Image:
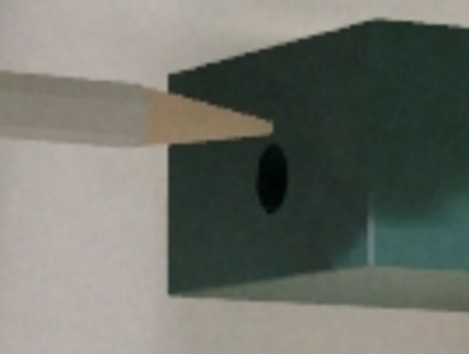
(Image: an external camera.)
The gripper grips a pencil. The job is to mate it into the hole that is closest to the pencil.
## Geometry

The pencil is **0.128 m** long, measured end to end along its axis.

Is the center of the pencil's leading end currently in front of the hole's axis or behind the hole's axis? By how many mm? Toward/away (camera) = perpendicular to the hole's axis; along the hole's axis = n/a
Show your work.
Leading end at (269, 128), hole at (272, 178)
Gap along the axis ≈ 2.5 mm
Pushed straight in, it lands at (293, 130)
Its miss has a component of 18.2 px toward the viewer
Scale that way ≈ 4.57 px/mm
Offset = 18.2 / 4.57 = 4.0 mm
Answer: In front, 4.0 mm
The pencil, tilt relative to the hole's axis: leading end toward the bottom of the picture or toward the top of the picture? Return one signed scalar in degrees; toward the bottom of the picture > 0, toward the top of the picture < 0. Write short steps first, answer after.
Leading end at (269, 128)
20 mm back along its center line: (77, 111)
If it were straight, that would be at (78, 112)
The difference has a component of 1.7 px toward the top of the picture
At about 10.76 px/mm, that's 1.7 / 10.76 = 0.2 mm
Its back end leans asin(0.2 / 20) = 1° that way, so its leading end points toward the bottom of the picture
Answer: 1
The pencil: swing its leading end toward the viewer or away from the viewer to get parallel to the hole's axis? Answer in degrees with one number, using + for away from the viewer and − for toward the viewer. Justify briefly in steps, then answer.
If it were straight, the pencil would be seen about 64° from end-on
It's seen about 64° from end-on
Its back end leans 64 - 64 = 0°
Answer: 0
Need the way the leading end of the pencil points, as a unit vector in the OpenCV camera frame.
[0.85, 0.00, 0.52]
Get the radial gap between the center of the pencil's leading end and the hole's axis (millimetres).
6.2 mm
